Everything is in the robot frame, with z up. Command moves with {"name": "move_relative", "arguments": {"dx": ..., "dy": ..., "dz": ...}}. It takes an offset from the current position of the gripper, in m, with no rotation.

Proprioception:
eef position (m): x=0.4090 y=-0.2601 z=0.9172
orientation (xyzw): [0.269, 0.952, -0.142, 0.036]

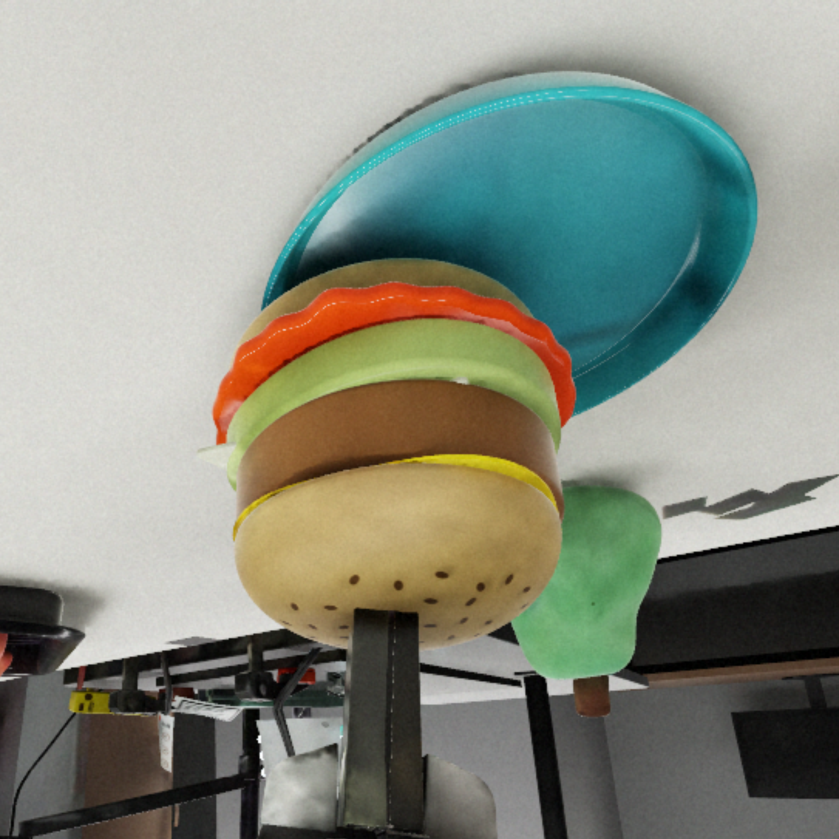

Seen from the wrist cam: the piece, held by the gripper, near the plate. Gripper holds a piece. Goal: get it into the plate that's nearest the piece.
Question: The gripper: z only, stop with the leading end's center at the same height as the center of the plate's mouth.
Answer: {"name": "move_relative", "arguments": {"dx": 0.0000, "dy": 0.0000, "dz": -0.0045}}

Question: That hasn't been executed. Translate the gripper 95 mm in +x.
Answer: {"name": "move_relative", "arguments": {"dx": 0.0950, "dy": 0.0000, "dz": 0.0000}}

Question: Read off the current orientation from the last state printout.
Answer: [0.269, 0.952, -0.142, 0.036]
